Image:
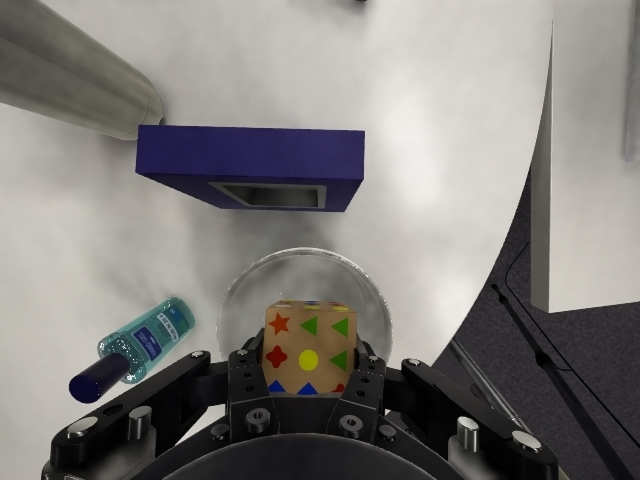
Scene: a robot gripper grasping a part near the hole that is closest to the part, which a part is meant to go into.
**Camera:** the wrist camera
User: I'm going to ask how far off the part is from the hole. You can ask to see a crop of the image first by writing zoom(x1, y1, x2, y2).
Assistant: zoom(110, 120, 470, 480)
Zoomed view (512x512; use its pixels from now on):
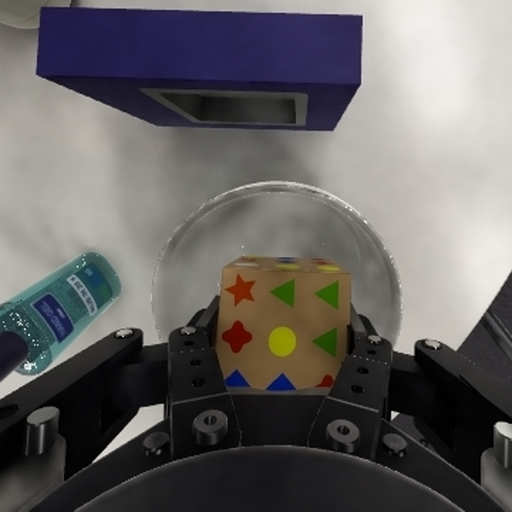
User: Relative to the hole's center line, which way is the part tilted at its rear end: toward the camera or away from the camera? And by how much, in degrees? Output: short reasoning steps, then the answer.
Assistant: If it were straight, the part would be seen about 103° from end-on
It's seen about 96° from end-on
Its rear end leans 103 - 96 = 7° toward the camera, so its leading end points away from the camera
Final answer: toward, 7°
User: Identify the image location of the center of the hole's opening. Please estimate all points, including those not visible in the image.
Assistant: [238, 111]
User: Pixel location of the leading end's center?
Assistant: [286, 261]
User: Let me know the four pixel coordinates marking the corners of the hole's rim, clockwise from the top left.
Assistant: [155, 92], [294, 96], [296, 123], [199, 121]
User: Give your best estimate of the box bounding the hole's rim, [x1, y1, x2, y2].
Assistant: [155, 92, 296, 123]
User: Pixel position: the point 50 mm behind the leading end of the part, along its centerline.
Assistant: [282, 371]
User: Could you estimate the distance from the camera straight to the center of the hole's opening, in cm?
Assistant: 16.8 cm
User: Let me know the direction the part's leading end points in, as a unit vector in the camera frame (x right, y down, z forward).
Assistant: [0.03, -0.99, 0.17]
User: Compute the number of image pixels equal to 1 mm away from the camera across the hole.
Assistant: 0.5
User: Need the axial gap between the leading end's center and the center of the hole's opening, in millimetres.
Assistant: 74.0 mm
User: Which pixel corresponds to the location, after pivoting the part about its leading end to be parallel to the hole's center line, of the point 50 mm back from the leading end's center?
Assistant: [283, 365]
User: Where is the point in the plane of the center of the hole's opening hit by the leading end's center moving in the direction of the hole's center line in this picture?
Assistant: [291, 112]
